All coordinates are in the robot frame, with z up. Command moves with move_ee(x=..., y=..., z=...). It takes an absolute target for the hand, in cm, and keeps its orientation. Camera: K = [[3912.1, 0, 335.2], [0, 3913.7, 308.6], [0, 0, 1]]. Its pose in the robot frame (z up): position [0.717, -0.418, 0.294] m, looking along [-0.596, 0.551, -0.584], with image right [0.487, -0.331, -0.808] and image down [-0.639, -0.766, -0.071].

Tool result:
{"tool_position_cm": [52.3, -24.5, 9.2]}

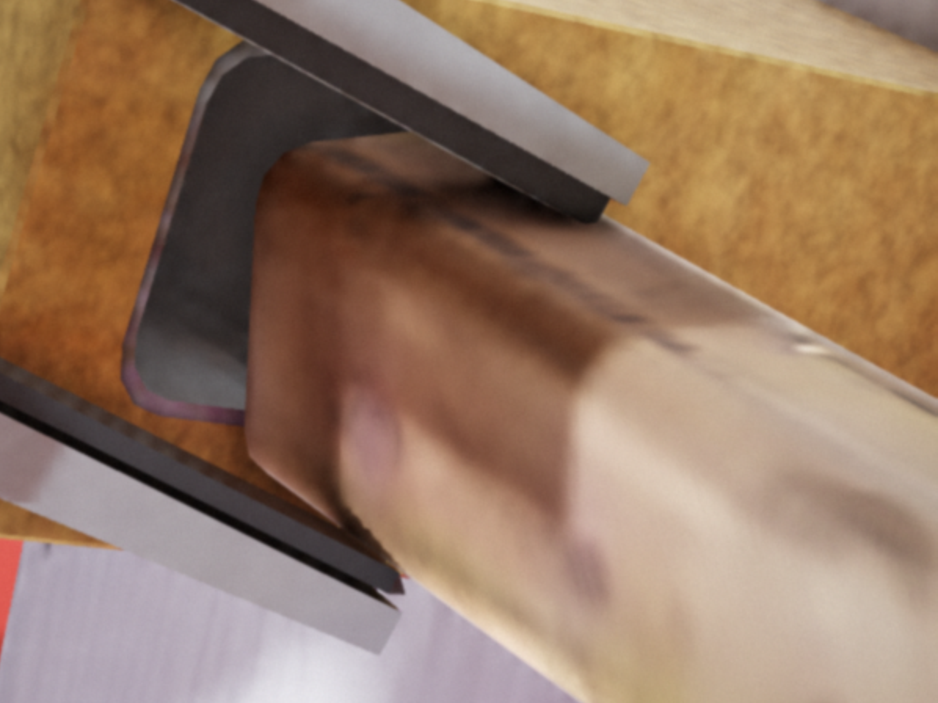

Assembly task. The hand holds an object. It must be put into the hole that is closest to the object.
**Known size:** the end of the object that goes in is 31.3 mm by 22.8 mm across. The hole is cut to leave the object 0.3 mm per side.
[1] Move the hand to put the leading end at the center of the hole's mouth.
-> move_ee(x=52.6, y=-24.2, z=10.1)
